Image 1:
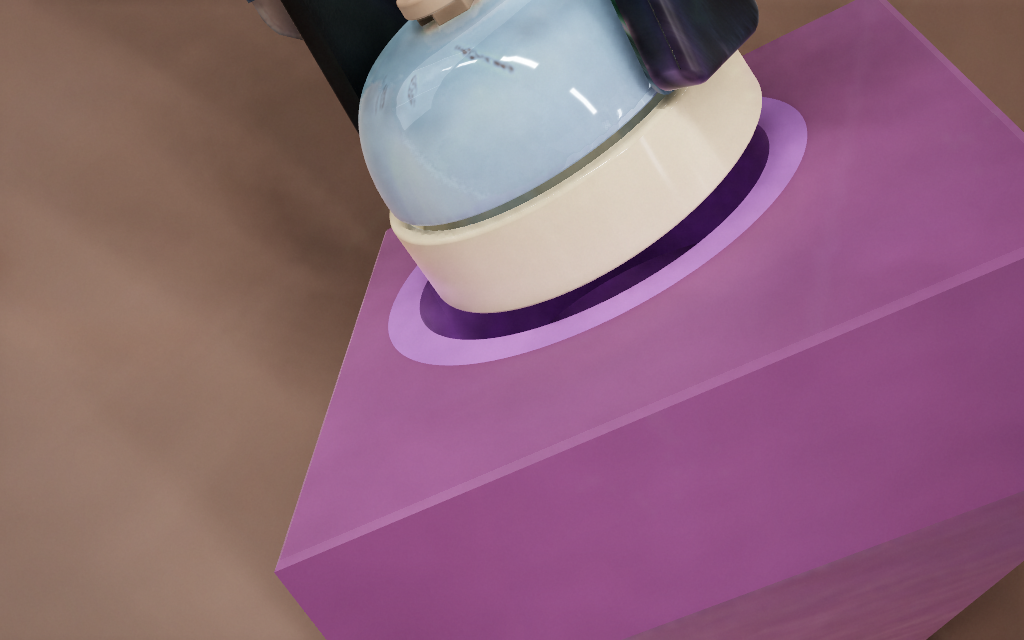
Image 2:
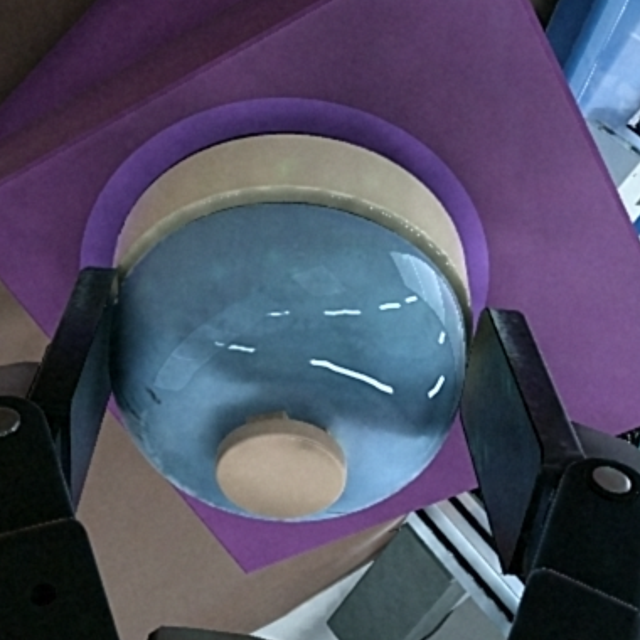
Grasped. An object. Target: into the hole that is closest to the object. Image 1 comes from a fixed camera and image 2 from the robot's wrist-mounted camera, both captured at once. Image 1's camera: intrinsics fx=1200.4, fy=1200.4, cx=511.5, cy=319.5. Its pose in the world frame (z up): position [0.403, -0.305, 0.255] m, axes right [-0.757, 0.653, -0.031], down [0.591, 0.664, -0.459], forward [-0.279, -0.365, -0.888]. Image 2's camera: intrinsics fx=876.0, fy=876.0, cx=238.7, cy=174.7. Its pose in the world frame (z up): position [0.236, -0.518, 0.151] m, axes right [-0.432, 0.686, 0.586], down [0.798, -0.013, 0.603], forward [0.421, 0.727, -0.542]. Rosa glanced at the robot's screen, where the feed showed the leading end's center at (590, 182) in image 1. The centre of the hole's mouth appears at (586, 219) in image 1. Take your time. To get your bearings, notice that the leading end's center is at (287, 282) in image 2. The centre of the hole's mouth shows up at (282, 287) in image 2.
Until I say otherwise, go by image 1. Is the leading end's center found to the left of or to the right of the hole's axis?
Right
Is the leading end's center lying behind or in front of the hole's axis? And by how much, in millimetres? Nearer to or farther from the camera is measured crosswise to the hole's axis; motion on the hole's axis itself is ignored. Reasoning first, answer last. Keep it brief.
Image 1: leading end at (590, 182), hole at (586, 219)
Image 2: leading end at (287, 282), hole at (282, 287)
Let g be the gap along the axis, d the offset away from image 1's camera, and s the offset to the right in image 1
s ≈ 3.6 mm
In image 1 it looks 5.5 mm out along the axis: 0.93 g + 0.36 d = 5.5
In image 2 it looks -0.9 mm out along the axis: 0.56 g - 0.64 d - 0.52 s = -0.9
Solving: g = 4.9 mm, d = 2.7 mm
=> Behind, 2.7 mm
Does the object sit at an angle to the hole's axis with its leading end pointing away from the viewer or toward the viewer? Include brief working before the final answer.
If it were straight, the object would be seen about 71° from end-on
It's seen about 67° from end-on
Its back end leans 71 - 67 = 4° toward the viewer, so its leading end points away from the viewer
=> Away
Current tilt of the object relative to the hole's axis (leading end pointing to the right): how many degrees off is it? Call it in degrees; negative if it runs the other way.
+5
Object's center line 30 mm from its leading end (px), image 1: (497, 44)
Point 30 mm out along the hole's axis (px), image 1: (506, 71)
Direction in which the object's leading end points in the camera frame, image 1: [0.54, 0.71, 0.45]
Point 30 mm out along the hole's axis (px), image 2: (281, 387)
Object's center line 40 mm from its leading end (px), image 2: (281, 451)
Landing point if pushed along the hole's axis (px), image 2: (287, 268)
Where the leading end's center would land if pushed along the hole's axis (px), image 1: (602, 205)
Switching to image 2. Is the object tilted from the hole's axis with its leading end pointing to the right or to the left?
Right
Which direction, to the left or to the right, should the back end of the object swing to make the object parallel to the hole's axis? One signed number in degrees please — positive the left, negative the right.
-2
